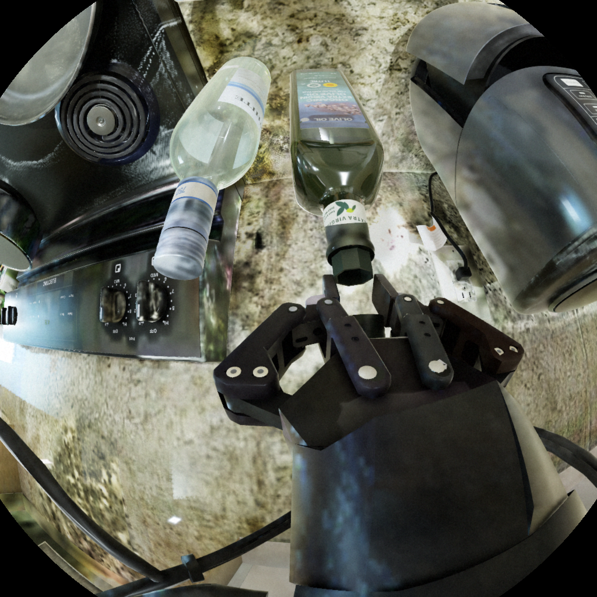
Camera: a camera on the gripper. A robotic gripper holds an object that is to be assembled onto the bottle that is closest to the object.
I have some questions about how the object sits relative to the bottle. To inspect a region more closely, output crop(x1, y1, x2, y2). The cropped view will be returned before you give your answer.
crop(300, 250, 400, 350)
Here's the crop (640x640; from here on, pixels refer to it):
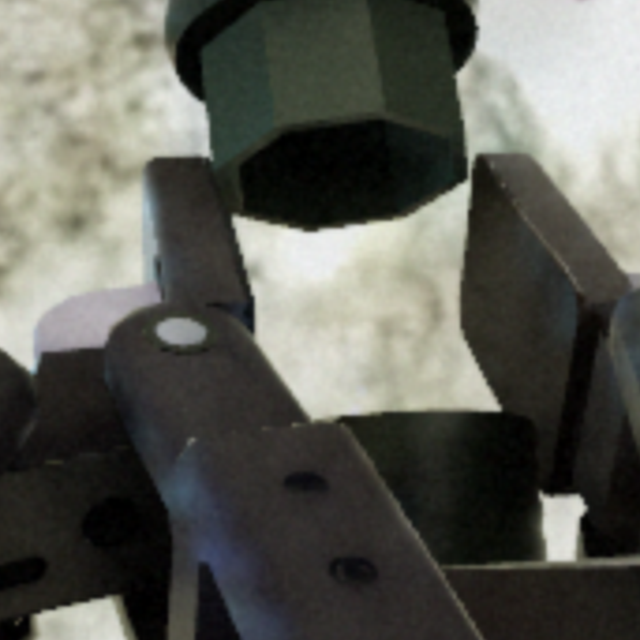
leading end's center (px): (378, 438)
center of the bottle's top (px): (344, 175)
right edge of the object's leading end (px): (536, 425)
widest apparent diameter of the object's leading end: 318 px
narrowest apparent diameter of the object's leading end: 49 px
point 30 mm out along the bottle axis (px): (379, 478)
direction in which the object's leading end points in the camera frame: [-0.03, -0.97, 0.24]
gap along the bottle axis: 22.8 mm
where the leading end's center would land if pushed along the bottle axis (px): (353, 226)
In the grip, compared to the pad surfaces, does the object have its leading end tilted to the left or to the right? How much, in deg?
left, 1 deg
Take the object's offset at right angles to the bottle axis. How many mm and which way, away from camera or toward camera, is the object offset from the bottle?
11.9 mm away from the camera.
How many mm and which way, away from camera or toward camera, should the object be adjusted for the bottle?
11.9 mm toward the camera.
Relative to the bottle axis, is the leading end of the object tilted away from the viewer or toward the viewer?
toward
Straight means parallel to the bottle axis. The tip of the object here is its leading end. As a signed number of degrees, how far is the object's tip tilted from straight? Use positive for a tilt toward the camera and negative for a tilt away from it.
+8°
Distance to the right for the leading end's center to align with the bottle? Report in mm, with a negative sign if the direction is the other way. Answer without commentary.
-0.3
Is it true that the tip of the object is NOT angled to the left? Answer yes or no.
yes
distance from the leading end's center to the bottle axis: 11.9 mm
